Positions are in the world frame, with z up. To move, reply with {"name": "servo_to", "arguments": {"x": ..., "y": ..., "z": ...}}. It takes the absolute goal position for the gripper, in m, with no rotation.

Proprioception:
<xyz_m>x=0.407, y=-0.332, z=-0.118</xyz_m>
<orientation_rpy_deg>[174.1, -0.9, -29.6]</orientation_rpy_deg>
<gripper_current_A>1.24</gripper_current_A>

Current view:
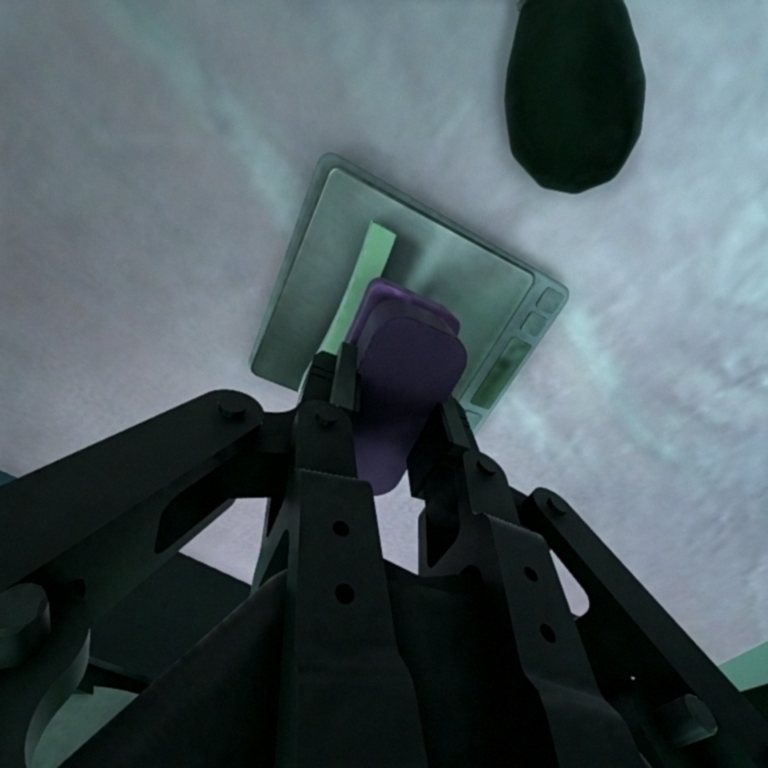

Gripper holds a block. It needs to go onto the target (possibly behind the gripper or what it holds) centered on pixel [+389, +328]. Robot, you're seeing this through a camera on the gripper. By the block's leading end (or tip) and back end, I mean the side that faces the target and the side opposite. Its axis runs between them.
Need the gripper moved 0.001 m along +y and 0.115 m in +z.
{"name": "servo_to", "arguments": {"x": 0.407, "y": -0.331, "z": -0.003}}
